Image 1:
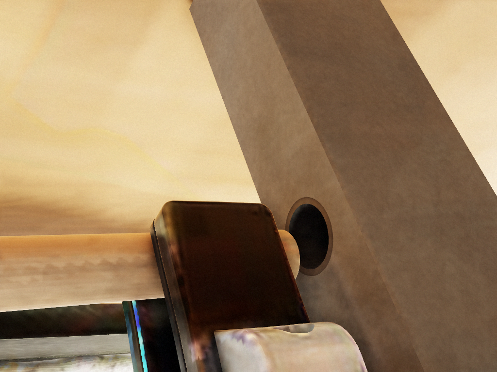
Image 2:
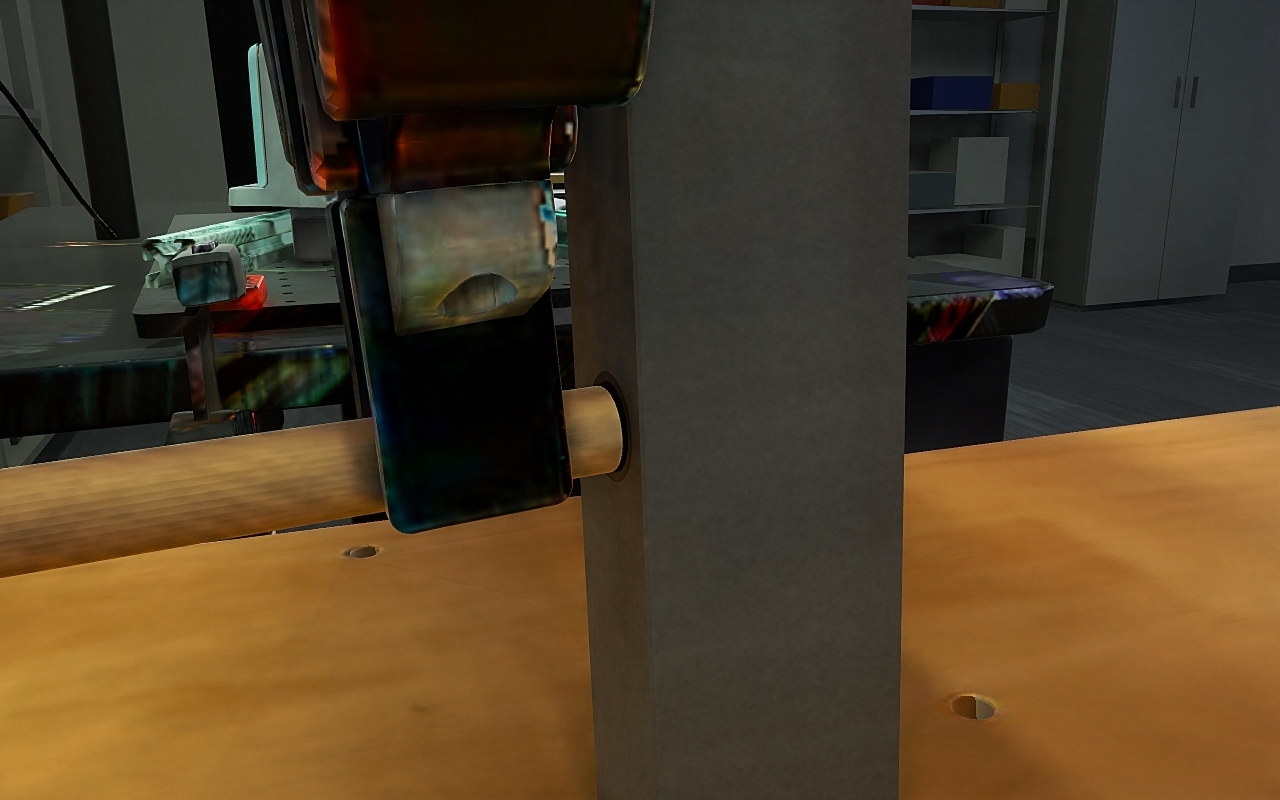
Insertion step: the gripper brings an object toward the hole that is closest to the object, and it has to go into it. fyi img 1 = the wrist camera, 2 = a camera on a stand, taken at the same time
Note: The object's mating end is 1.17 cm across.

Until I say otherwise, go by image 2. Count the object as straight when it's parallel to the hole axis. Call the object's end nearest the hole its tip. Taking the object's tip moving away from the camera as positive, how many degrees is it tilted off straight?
-2°
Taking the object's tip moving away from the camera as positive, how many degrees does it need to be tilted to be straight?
2°
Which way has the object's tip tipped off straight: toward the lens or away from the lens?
Toward the lens, by 2°.
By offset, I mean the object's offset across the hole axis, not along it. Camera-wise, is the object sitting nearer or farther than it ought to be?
nearer
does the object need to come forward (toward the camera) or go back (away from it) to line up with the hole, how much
back, 6.3 mm
